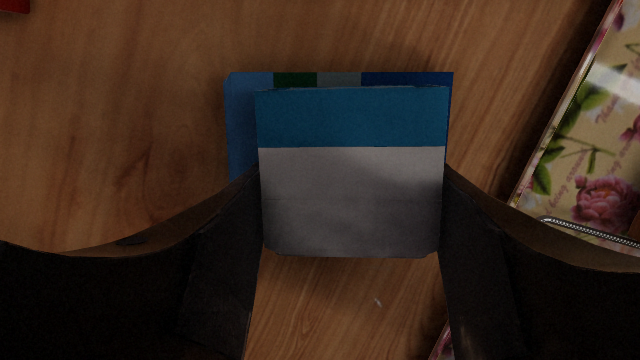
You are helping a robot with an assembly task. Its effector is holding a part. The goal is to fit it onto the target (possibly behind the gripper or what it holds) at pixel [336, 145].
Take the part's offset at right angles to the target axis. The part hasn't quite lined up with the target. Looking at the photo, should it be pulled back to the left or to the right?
It should be pulled back to the left.
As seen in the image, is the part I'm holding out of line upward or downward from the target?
downward
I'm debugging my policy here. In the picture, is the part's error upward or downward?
Downward
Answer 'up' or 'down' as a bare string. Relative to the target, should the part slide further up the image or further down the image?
up
